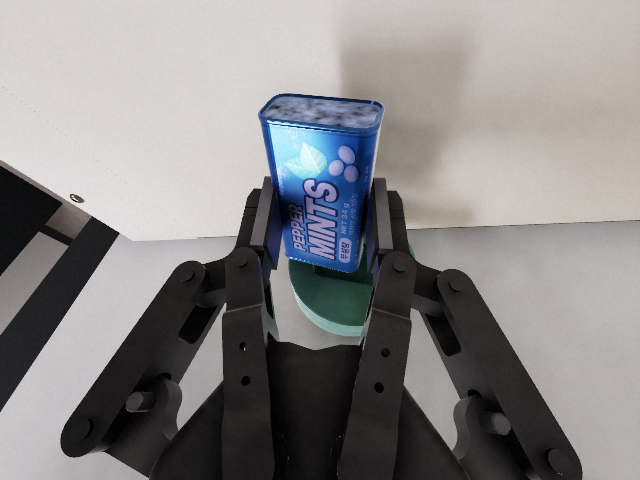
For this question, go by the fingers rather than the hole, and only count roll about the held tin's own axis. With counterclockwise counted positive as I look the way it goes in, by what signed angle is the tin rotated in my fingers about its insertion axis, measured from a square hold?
-13.4°
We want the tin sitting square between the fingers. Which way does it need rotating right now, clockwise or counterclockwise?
It needs rotating counterclockwise, by 13.4°.
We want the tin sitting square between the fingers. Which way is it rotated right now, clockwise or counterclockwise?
Right now it's rotated clockwise, by 13.4°.
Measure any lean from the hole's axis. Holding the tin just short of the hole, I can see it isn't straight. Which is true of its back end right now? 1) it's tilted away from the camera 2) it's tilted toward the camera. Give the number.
1
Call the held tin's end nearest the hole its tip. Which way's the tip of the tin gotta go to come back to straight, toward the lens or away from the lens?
Away
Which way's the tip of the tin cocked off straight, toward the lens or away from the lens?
Toward
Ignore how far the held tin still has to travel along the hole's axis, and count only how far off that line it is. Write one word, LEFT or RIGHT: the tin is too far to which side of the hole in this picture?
LEFT
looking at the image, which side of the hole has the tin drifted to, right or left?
left
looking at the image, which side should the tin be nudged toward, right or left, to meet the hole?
right
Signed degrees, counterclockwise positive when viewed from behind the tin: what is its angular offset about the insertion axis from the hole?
-5.1
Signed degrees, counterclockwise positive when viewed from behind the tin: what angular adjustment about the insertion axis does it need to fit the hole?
+5.1
